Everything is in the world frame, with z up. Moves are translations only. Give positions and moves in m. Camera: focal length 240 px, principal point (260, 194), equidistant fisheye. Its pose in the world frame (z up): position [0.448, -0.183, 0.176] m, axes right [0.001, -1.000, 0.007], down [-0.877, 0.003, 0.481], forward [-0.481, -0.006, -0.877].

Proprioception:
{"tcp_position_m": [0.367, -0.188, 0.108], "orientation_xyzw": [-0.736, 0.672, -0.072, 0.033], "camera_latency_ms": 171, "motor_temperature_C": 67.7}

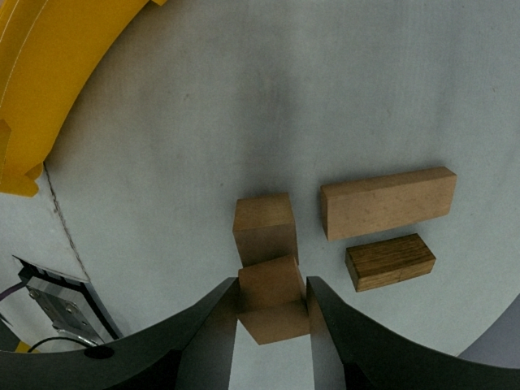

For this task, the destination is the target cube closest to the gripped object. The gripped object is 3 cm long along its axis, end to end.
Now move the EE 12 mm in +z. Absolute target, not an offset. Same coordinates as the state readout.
[0.367, -0.188, 0.120]
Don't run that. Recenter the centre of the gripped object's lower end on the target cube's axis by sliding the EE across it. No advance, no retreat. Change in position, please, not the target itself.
[0.020, 0.004, 0.000]
